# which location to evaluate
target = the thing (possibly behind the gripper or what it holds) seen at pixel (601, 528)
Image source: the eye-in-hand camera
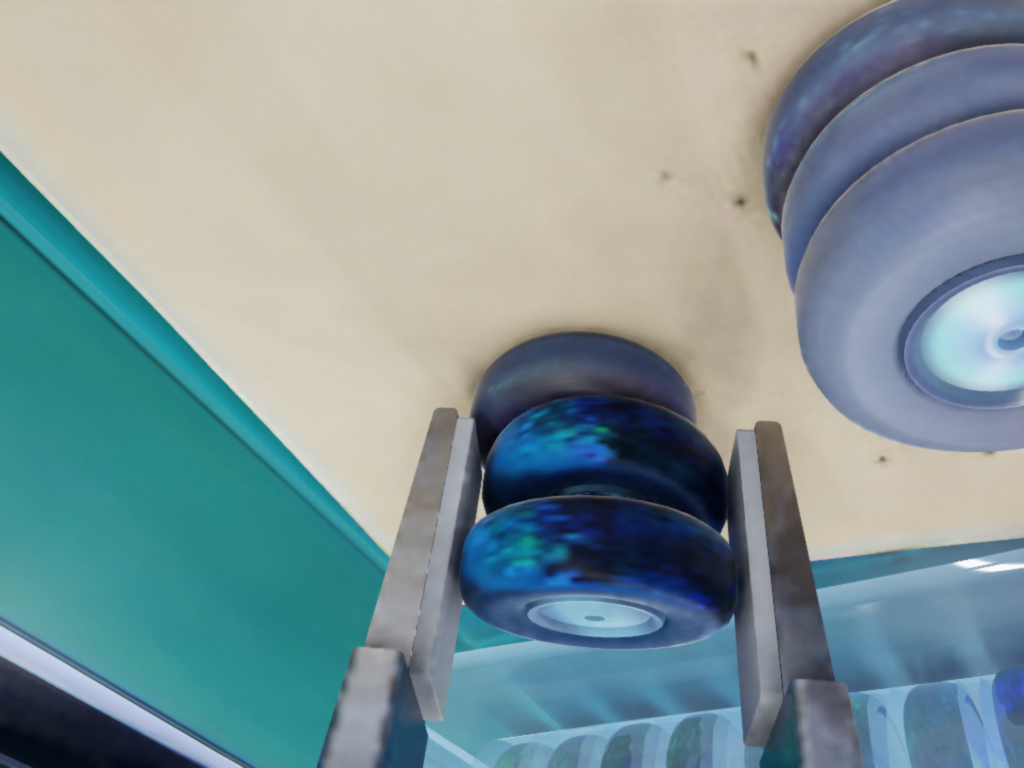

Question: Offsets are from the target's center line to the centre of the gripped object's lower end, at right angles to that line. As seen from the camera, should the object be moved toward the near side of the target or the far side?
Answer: far
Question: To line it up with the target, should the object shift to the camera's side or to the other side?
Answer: the other side
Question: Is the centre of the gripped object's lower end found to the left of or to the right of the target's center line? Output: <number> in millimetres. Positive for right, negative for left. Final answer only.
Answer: -0.4
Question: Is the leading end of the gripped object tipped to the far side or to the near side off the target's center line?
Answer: Near side
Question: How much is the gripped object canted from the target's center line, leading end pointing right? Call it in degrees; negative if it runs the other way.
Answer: -1
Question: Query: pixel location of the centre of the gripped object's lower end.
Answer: (598, 536)
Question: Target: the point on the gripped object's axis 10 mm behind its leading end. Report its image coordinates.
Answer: (595, 596)
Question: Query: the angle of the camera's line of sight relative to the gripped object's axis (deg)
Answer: 70 degrees
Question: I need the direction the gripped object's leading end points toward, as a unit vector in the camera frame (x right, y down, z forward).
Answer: [0.09, -0.87, 0.48]
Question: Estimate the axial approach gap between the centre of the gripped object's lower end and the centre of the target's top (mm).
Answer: 6.9 mm
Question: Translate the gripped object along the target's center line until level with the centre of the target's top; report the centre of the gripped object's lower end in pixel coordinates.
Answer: (601, 502)
